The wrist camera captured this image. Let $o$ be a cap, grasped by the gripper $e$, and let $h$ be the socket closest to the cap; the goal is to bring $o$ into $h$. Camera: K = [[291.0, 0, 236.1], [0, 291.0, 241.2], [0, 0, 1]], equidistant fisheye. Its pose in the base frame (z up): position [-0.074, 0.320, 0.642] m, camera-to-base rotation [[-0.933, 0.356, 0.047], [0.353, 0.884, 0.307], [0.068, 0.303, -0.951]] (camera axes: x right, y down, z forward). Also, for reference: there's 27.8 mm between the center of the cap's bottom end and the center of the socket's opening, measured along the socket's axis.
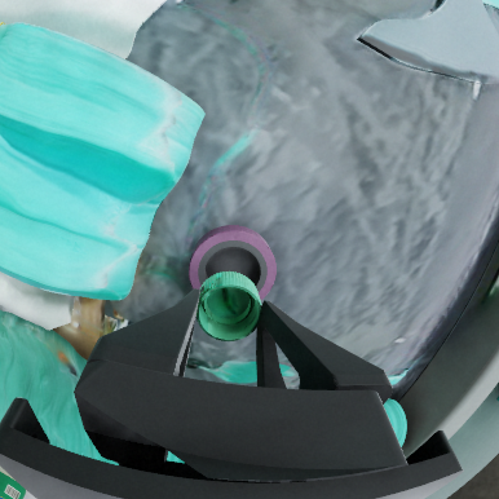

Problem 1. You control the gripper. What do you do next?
Tilt the cap's back end 3° to the far side, pivoting on its leading end. Shift the cap 4.3 mm right and 1.6 mm to the near side. Then slide it straight in.
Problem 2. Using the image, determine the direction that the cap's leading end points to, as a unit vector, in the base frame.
[0.01, 0.05, -1.00]
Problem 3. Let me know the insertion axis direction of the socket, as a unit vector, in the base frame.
[0.00, 0.00, -1.00]
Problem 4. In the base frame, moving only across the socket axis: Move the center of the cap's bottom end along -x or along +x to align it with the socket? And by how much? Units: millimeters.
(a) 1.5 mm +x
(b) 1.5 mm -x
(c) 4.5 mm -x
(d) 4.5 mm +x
c
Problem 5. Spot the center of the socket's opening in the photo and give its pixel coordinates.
[232, 273]
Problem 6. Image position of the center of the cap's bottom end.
[228, 298]
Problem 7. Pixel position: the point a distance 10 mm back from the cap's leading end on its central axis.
[228, 307]
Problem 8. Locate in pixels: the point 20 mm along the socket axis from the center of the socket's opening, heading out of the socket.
[234, 288]
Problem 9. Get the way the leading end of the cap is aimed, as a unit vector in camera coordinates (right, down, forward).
[-0.06, -0.25, 0.97]
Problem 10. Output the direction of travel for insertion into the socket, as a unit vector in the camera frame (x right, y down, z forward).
[-0.07, -0.30, 0.95]
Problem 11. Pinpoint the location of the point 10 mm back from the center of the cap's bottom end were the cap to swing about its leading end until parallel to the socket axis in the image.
[228, 308]
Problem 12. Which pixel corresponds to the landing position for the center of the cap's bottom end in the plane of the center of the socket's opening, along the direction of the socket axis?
[226, 276]
